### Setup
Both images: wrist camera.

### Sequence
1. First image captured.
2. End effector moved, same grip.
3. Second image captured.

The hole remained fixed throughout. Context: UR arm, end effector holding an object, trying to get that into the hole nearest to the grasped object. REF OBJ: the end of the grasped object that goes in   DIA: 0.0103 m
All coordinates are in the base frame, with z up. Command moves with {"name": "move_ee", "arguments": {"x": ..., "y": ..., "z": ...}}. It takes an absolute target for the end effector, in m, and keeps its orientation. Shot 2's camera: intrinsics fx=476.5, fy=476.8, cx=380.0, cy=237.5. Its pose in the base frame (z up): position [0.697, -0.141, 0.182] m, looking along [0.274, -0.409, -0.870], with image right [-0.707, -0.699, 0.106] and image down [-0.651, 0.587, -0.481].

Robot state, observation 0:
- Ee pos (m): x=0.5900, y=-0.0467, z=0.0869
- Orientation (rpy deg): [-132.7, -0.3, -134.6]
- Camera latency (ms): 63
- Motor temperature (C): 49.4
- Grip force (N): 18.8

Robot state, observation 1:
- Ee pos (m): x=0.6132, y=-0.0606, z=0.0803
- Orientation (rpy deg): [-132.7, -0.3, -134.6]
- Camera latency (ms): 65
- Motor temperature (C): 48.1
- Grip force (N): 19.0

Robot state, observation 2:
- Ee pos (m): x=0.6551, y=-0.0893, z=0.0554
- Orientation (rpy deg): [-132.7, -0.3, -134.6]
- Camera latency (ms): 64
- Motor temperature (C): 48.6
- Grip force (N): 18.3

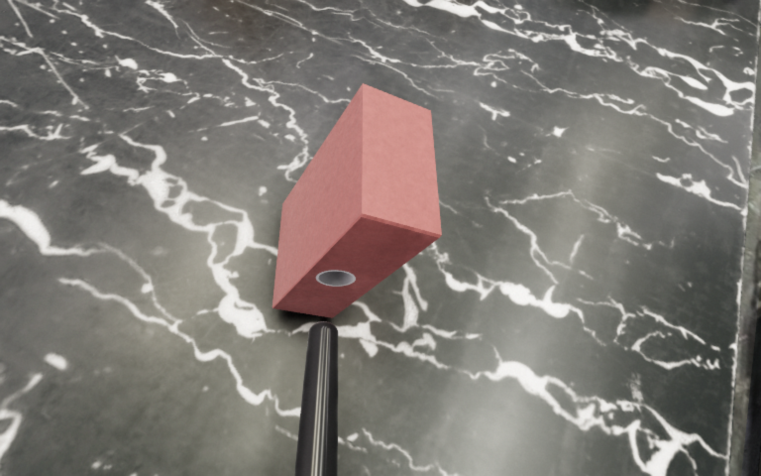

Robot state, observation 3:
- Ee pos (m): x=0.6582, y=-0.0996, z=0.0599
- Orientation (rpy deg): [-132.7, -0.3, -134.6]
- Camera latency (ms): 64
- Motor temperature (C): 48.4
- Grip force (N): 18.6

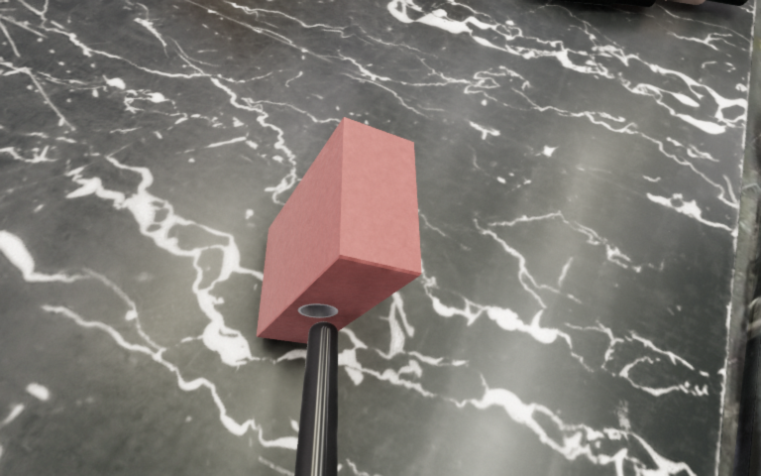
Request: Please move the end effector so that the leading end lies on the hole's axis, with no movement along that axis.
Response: {"name": "move_ee", "arguments": {"x": 0.6596, "y": -0.0982, "z": 0.0577}}
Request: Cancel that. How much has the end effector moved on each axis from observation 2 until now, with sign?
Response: x=0.0031, y=-0.0103, z=0.0045
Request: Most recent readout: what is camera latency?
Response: 64 ms
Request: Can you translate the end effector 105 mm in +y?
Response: {"name": "move_ee", "arguments": {"x": 0.6582, "y": 0.0054, "z": 0.0599}}
